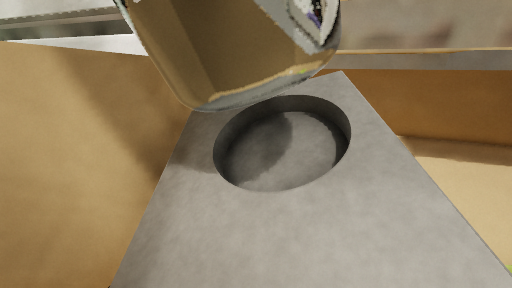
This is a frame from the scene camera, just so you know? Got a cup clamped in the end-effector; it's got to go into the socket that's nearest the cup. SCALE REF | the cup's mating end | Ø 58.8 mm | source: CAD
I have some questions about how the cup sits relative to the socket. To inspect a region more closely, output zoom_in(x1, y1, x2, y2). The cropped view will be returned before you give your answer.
zoom_in(100, 0, 370, 270)
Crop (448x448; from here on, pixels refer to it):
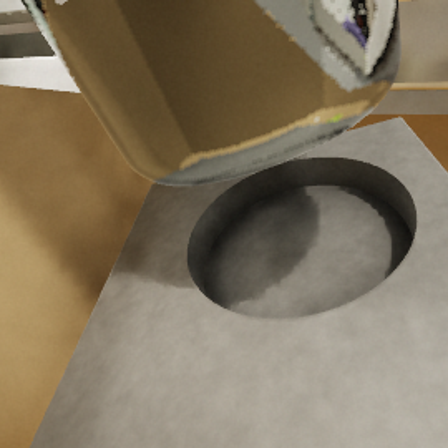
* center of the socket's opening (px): (291, 219)
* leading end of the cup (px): (263, 133)
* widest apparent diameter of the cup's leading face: 241 px
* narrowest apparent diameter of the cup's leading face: 63 px
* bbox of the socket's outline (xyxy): [186, 157, 417, 318]
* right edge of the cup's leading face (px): (376, 89)
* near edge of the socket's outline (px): (319, 313)
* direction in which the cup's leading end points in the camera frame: [0.34, 0.78, 0.52]
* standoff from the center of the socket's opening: 23.4 mm
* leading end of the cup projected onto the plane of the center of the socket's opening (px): (286, 211)
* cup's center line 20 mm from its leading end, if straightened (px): (234, 33)
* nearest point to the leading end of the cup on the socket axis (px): (267, 139)

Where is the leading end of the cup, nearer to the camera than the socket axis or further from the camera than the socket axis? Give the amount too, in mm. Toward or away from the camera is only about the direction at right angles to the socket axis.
further, 3.9 mm

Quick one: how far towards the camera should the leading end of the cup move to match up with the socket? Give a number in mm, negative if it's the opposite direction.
+3.9

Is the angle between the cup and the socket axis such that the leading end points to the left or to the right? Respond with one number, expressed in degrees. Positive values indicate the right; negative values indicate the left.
+3

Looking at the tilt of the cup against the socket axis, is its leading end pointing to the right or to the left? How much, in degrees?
right, 3°

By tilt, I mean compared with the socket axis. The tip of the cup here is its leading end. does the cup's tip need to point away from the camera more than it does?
yes

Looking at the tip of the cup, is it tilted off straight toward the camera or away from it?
Toward
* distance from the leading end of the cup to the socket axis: 3.9 mm
